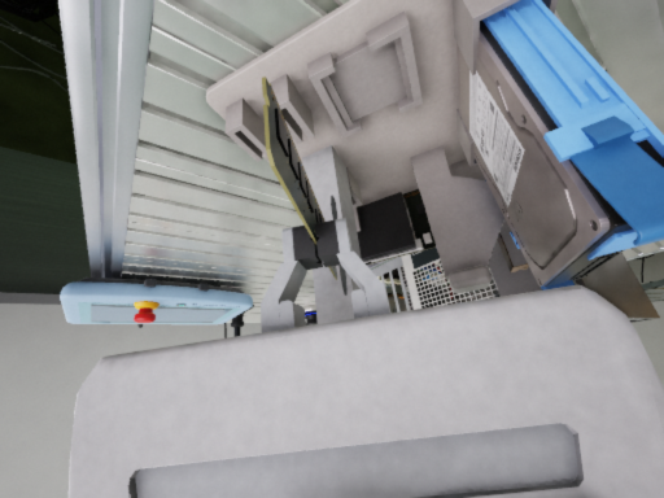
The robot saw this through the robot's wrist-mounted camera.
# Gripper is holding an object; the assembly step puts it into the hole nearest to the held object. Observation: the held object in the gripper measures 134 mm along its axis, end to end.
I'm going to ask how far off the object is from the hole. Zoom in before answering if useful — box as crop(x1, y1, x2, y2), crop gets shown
crop(190, 160, 380, 350)
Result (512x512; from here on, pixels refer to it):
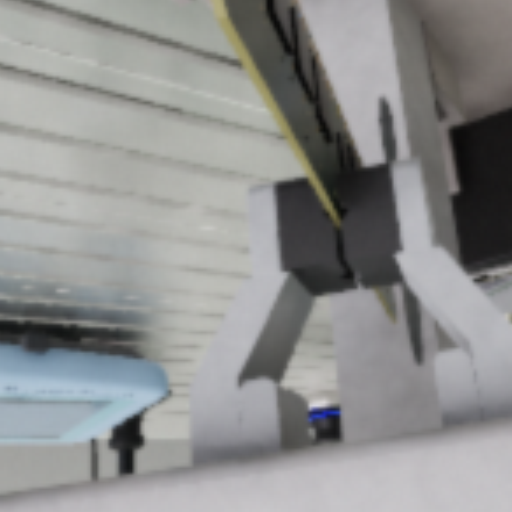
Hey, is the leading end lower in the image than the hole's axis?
No
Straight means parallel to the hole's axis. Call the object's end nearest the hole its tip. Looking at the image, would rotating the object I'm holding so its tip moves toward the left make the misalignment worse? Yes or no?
Yes
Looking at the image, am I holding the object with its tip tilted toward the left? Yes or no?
Yes
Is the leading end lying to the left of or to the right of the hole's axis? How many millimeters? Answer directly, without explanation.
Left, 3.3 mm
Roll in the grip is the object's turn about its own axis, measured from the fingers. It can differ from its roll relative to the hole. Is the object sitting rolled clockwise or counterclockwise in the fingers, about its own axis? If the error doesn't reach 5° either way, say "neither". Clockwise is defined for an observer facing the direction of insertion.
neither
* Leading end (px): [388, 269]
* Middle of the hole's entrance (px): [411, 305]
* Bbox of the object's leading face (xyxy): [379, 221, 398, 320]
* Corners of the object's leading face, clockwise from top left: [379, 222], [384, 221], [398, 319], [393, 320]
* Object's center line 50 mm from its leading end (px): [354, 196]
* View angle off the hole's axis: 27°
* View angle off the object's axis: 19°
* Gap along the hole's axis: 7.5 mm
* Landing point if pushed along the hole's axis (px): [400, 277]
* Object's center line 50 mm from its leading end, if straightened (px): [290, 201]
